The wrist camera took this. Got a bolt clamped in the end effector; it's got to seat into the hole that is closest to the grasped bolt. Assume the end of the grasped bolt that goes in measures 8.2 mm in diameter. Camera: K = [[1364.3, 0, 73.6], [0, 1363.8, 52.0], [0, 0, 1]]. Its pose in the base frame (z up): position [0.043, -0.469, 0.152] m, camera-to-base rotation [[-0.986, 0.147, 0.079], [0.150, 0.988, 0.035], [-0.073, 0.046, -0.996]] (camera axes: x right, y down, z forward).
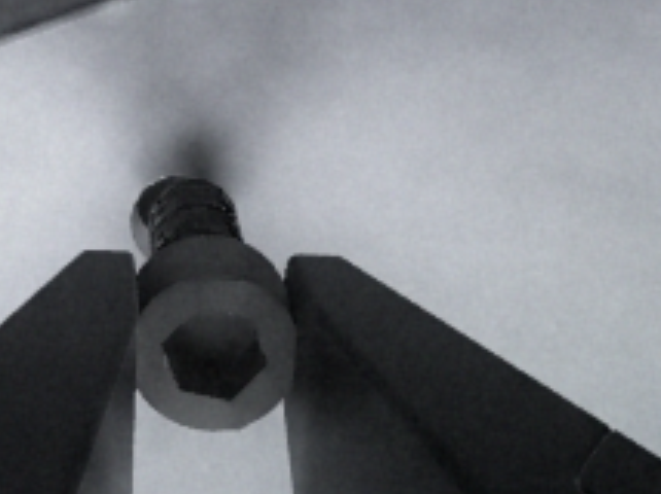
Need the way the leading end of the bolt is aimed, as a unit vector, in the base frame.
[0.02, -0.19, -0.98]
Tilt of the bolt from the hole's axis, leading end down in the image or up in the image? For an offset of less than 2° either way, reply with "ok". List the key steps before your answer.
Leading end at [192, 218]
20 mm back along its center line: [206, 308]
If it were straight, that would be at [195, 261]
The difference has a component of 47.5 px down in the image
At about 12.56 px/mm, that's 47.5 / 12.56 = 3.8 mm
Its rear end leans asin(3.8 / 20) = 11° that way, so its leading end points up in the image
So: up
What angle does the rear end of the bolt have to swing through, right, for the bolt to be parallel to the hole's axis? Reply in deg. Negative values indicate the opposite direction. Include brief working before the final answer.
Leading end at [192, 218]
20 mm back along its center line: [206, 308]
If it were straight, that would be at [195, 261]
The difference has a component of 11.7 px right
At about 12.73 px/mm, that's 11.7 / 12.73 = 0.9 mm
Its rear end leans asin(0.9 / 20) = 3° that way, so its leading end points left
So: -3
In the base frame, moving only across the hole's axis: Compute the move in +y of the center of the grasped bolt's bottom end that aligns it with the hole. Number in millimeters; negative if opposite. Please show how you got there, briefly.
Move right ≈ -1.3 mm, along [-0.99, 0.15, 0.00]
Move down in the image ≈ 1.1 mm, along [0.15, 0.99, 0.00]
y: -1.3 × 0.15 + 1.1 × 0.99 = 0.9 mm
So: 0.9
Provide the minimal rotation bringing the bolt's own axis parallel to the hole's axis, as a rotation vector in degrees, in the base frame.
[11, 1, 0]
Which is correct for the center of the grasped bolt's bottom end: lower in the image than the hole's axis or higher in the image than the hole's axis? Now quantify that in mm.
higher, 1.1 mm
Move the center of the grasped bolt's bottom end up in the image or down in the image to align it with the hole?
down
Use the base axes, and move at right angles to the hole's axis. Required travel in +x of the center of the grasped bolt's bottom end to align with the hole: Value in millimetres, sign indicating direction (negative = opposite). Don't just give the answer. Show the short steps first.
Move right ≈ -1.3 mm, along [-0.99, 0.15, 0.00]
Move down in the image ≈ 1.1 mm, along [0.15, 0.99, 0.00]
x: -1.3 × -0.99 + 1.1 × 0.15 = 1.5 mm
So: 1.5
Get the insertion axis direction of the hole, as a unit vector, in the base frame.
[0.00, 0.00, -1.00]
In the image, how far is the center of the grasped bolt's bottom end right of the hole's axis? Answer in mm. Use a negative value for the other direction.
1.3
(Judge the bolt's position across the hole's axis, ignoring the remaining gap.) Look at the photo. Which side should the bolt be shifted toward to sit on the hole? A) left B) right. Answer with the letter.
A
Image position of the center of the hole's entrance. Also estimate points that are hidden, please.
[178, 222]
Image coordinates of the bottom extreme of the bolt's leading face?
[191, 260]
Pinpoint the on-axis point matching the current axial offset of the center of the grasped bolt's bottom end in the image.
[178, 230]
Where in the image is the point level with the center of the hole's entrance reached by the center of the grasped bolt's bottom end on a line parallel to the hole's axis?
[191, 210]
